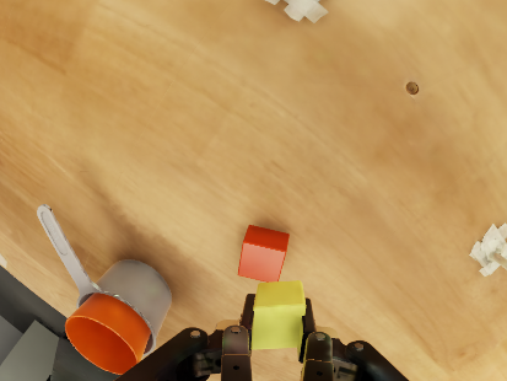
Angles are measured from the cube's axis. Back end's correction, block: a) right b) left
b
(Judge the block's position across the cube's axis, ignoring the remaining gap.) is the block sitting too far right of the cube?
yes
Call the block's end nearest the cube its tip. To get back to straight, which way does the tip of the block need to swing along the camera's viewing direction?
Toward the camera
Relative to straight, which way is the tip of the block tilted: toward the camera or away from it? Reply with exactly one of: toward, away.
away
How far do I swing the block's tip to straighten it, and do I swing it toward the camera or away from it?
16°, toward the camera
